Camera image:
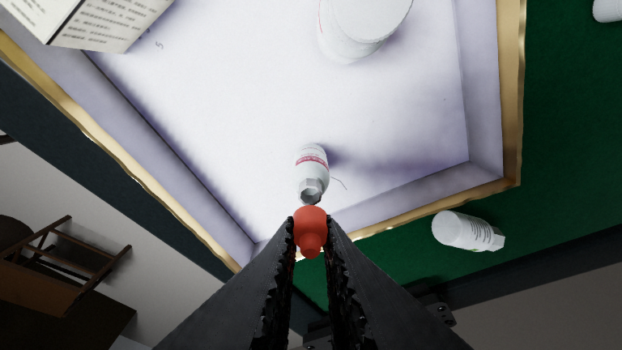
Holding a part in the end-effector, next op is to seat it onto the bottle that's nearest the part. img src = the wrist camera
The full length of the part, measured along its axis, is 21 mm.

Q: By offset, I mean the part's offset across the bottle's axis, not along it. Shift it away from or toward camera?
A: Toward

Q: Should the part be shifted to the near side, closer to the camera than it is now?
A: Yes
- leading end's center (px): (310, 219)
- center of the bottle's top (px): (309, 196)
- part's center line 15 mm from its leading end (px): (310, 242)
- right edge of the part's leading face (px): (328, 219)
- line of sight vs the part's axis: 43°
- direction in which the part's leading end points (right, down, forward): [-0.01, -0.48, 0.87]
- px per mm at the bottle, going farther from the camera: 1.4
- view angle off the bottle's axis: 34°
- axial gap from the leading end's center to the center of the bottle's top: 13.4 mm
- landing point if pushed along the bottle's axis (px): (310, 203)
